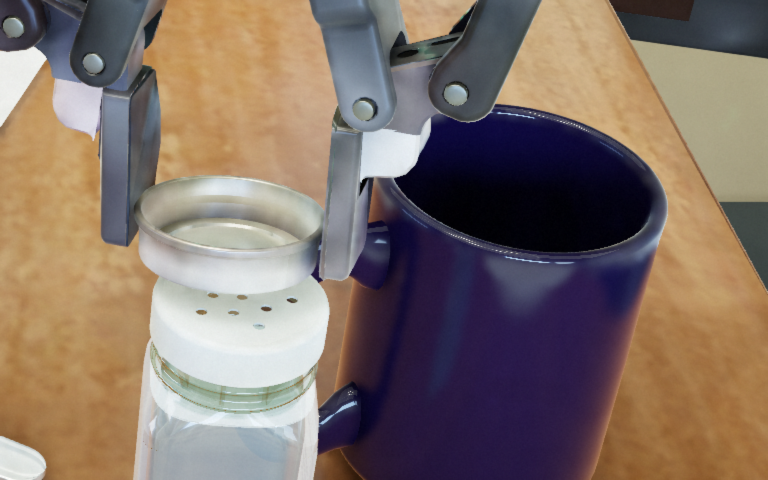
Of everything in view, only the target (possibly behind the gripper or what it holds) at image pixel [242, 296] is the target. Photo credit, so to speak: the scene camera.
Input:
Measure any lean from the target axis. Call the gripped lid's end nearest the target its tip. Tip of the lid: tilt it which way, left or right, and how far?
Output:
1.9° to the left

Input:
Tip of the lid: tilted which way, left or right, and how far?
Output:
1.9° to the right

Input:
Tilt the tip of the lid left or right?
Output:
Left

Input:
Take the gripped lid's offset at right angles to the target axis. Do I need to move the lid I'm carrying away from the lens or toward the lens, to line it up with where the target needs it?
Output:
I need to move it toward the lens.

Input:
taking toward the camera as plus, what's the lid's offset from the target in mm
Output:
-6.1 mm

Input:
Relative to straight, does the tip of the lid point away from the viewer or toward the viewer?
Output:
toward

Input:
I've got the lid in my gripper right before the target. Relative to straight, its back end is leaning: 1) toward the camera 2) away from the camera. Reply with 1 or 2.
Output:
2

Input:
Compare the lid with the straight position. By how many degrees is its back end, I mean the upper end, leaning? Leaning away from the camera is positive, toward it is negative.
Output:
+10.2°

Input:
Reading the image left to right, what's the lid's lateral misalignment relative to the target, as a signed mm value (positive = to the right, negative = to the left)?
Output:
-4.3 mm
